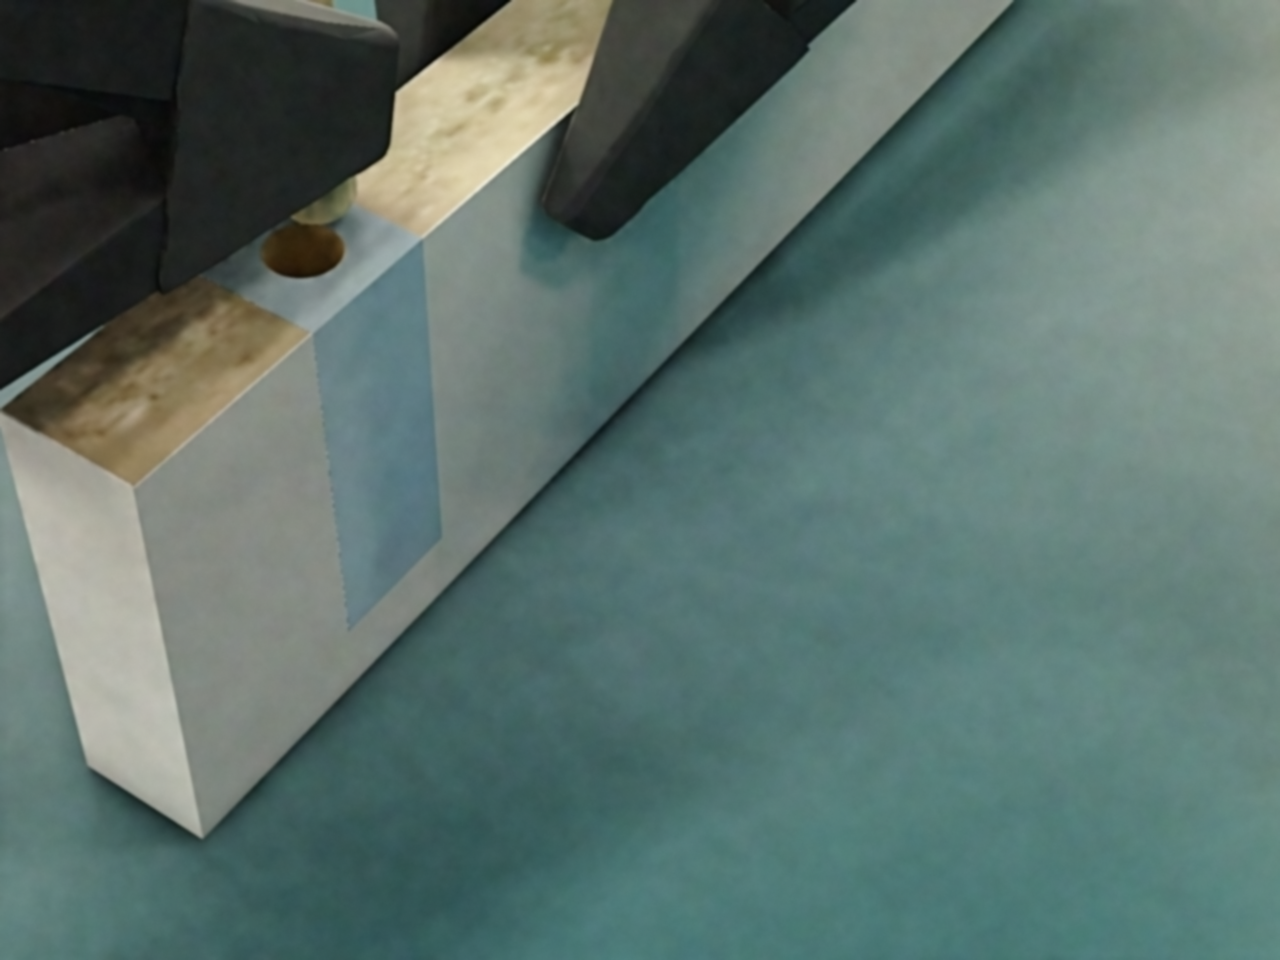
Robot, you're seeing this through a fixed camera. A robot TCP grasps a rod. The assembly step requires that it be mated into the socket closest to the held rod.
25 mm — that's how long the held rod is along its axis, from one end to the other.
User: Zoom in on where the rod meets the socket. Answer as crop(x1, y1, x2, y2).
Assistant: crop(220, 100, 400, 280)
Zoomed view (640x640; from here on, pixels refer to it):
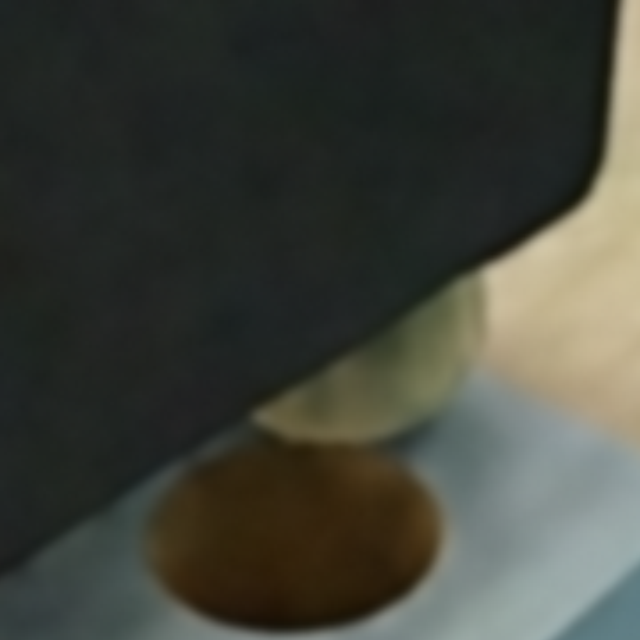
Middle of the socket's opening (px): [295, 536]
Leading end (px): [351, 371]
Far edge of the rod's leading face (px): [344, 286]
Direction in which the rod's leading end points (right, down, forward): [0.02, 0.72, 0.69]
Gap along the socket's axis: 1.6 mm
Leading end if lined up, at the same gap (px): [291, 492]
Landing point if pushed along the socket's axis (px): [355, 415]

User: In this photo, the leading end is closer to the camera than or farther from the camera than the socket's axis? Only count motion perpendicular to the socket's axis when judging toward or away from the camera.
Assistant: Farther

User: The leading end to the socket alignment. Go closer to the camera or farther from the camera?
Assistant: Closer

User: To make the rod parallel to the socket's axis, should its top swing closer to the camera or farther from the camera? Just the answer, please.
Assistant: Closer

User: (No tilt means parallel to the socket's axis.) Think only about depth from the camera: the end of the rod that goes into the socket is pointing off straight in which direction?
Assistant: Toward the camera

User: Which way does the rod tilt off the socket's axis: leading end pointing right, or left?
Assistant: Right

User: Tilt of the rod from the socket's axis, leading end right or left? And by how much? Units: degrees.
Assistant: Right, 3°
